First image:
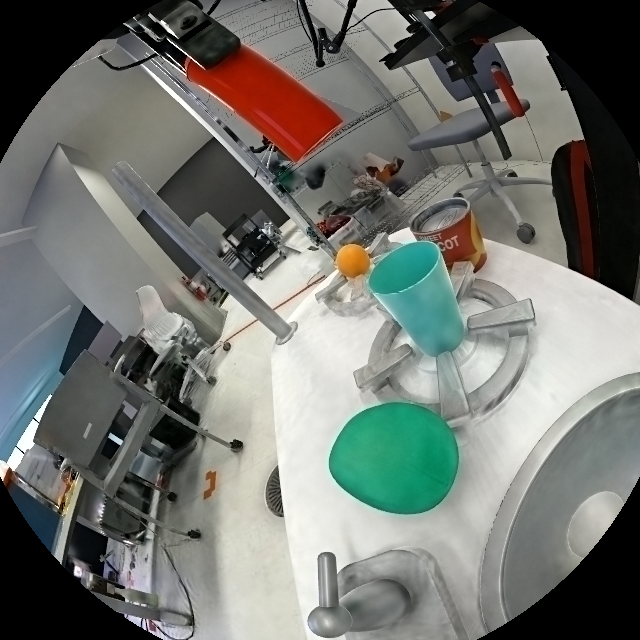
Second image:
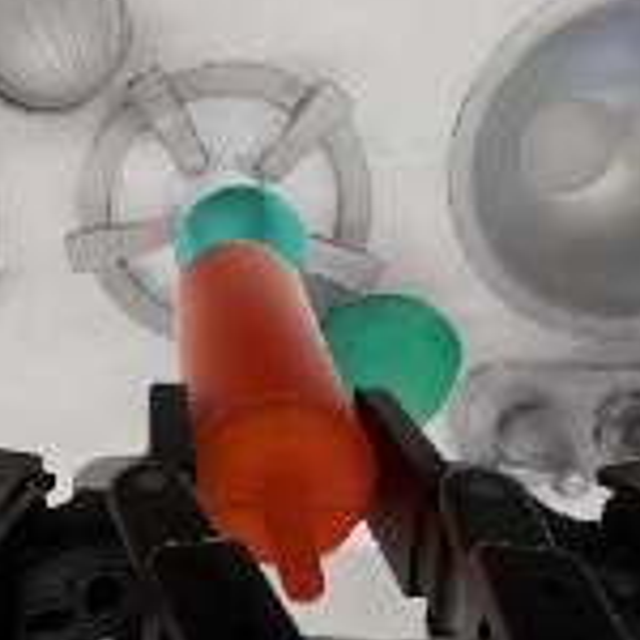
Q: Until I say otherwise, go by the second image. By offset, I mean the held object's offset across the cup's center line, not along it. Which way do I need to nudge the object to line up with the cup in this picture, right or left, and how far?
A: Right, 10 mm

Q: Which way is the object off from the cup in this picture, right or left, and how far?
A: Left, 10 mm

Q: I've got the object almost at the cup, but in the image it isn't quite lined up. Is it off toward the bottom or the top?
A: top

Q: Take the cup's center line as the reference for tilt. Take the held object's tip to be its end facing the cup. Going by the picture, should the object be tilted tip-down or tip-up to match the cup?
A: tip-down
